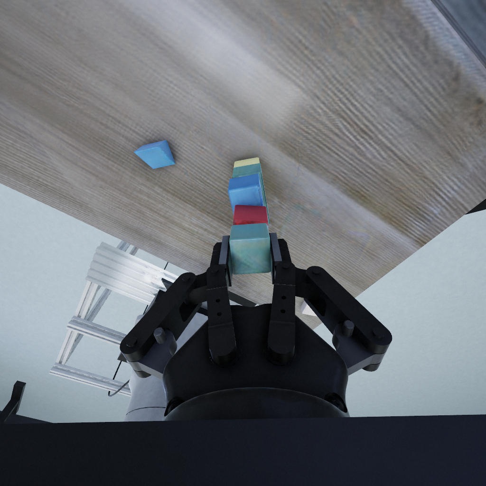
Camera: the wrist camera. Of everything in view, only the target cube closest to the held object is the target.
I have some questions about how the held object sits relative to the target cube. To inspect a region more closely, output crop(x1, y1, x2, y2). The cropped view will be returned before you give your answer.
crop(200, 190, 300, 290)
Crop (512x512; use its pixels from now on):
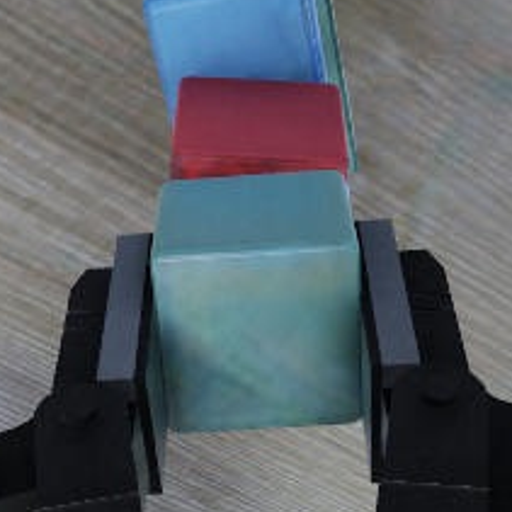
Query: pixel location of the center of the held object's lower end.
(256, 258)
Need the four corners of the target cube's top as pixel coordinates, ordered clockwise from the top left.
(172, 151), (348, 161), (330, 306), (167, 297)
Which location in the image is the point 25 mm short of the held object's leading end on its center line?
(257, 332)
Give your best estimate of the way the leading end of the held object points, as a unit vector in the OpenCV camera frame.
[0.02, -0.44, 0.90]
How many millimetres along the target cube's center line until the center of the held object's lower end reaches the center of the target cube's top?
8 mm
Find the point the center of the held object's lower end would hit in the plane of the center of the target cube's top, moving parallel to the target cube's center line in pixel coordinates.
(256, 233)
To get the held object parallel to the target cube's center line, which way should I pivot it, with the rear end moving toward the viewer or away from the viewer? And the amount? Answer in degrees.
Away, 8 degrees
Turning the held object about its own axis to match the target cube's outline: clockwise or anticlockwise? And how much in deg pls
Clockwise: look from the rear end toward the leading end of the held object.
Clockwise, 7 degrees
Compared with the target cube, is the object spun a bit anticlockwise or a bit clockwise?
anticlockwise
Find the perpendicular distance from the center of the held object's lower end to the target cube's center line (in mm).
0 mm
